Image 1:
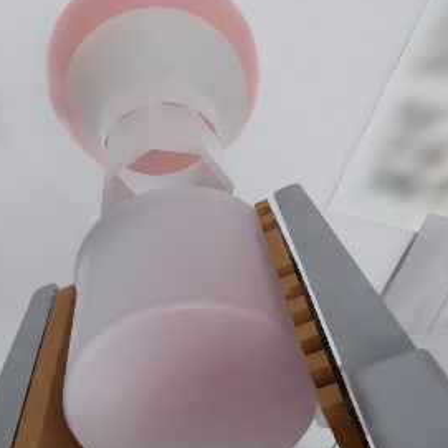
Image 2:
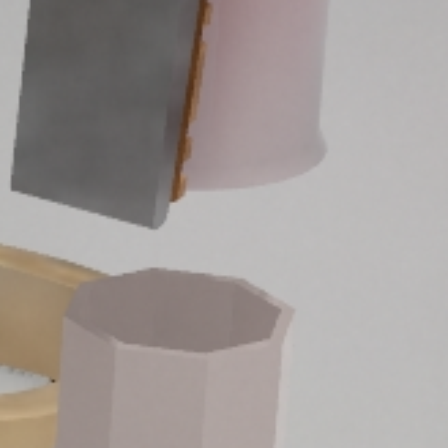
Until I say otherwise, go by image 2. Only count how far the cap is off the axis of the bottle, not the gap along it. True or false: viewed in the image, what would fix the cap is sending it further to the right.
True

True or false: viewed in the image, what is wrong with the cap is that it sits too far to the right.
False
